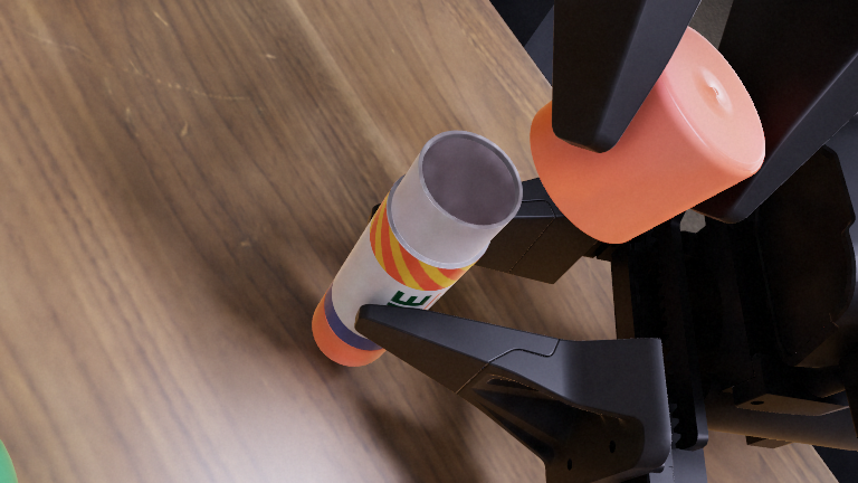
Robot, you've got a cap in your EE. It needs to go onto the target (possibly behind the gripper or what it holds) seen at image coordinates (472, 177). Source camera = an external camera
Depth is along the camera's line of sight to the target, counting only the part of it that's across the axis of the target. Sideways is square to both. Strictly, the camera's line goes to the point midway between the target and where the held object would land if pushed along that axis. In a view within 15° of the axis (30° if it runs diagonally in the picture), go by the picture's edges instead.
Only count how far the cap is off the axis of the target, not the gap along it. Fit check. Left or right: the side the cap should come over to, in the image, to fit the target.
Left
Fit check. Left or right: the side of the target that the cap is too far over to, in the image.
Right
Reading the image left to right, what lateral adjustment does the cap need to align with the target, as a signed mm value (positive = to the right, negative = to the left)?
-15.7 mm
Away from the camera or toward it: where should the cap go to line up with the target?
Away from it
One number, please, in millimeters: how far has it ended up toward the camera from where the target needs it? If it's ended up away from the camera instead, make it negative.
+6.0 mm
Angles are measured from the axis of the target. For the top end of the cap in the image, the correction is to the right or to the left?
left
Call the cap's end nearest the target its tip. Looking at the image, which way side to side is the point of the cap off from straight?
Left
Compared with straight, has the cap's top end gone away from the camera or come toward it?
Away
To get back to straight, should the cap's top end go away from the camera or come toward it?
Toward
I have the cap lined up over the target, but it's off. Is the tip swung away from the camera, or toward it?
Toward the camera.
